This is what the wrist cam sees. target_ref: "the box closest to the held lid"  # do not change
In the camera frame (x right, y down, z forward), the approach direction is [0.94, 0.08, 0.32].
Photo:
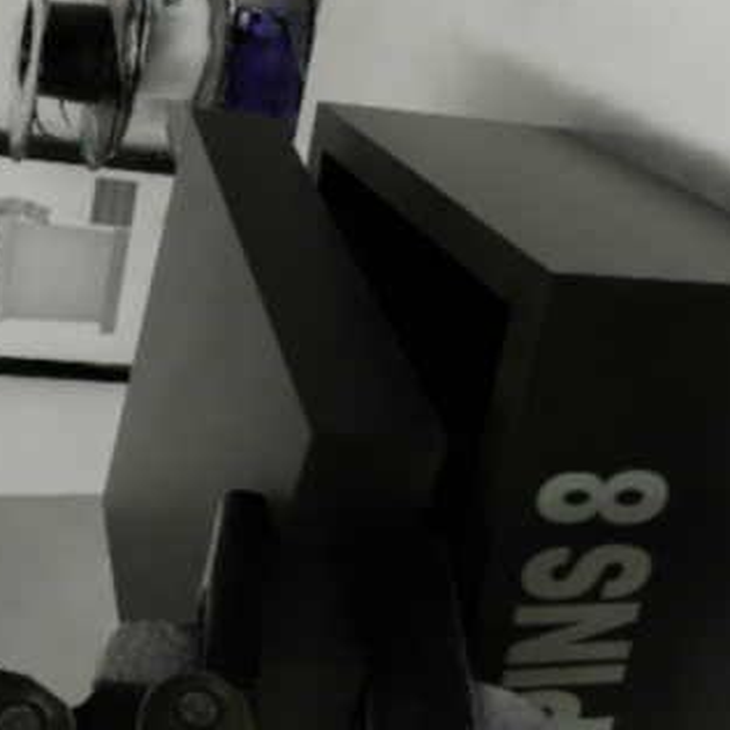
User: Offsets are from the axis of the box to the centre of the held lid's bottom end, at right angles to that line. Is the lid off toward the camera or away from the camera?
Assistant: away from the camera

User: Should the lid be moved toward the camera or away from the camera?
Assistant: toward the camera

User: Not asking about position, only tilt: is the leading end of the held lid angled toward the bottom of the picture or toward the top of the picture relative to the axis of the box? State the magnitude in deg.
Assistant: down, 1°

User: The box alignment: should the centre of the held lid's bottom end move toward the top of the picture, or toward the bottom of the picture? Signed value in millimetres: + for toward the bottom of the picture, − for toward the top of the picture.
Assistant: -7

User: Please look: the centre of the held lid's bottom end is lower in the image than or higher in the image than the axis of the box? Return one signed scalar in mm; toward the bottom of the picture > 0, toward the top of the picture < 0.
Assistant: +7

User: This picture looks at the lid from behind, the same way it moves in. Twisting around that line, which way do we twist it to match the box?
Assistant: Counterclockwise.

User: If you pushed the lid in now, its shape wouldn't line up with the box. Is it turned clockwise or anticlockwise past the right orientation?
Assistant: It's turned clockwise past it.
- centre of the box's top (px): (356, 439)
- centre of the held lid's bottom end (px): (278, 480)
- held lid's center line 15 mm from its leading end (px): (198, 478)
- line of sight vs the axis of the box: 68°
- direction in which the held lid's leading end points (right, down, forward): [0.94, 0.10, 0.32]
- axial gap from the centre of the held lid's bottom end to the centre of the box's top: 10 mm
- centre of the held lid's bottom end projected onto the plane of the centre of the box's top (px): (329, 480)
